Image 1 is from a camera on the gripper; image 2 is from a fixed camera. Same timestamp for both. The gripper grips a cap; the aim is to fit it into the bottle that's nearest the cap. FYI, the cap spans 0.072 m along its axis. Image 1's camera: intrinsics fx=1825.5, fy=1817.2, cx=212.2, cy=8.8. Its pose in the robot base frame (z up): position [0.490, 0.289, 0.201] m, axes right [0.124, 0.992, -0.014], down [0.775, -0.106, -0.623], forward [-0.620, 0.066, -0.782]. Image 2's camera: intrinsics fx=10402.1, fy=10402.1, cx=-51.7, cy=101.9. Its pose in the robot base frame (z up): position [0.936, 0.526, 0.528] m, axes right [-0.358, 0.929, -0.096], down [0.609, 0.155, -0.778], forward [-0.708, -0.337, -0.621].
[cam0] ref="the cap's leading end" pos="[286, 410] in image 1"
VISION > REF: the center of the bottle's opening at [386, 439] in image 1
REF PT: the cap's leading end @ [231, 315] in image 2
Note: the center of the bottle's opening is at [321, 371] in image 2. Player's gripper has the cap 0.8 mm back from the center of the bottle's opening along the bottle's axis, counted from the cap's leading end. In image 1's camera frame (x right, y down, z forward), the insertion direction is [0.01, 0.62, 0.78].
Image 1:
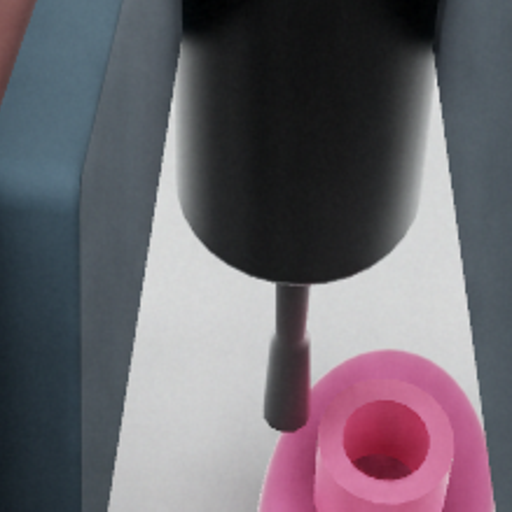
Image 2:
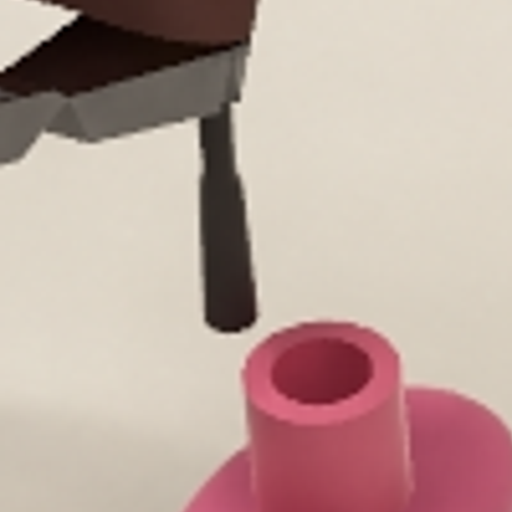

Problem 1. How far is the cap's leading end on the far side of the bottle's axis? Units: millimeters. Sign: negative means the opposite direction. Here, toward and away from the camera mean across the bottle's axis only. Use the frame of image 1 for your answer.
1.2
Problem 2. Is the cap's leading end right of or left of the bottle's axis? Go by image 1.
Left
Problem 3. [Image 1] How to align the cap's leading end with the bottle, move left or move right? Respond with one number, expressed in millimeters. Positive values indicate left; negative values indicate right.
-8.3
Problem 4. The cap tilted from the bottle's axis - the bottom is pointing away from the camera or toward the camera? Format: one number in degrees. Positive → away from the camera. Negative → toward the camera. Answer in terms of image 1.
-1
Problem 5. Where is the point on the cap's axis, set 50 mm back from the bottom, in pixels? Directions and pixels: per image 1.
[306, 30]
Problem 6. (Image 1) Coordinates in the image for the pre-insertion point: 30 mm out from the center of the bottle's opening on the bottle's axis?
[412, 250]
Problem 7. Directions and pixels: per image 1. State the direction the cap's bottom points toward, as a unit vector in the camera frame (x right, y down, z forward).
[0.01, 0.64, 0.77]
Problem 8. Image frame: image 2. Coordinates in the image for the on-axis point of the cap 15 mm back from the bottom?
[217, 147]
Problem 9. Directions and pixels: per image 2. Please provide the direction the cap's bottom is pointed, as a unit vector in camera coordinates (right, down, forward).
[0.08, 0.79, 0.61]
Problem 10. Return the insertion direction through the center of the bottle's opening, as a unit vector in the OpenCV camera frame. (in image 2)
[0.10, 0.78, 0.62]
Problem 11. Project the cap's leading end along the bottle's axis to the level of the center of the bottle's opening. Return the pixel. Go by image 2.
[232, 324]
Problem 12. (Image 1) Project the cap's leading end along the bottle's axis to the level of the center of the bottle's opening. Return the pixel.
[286, 415]
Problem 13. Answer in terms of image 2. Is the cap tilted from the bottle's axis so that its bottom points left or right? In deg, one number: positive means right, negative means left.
-1
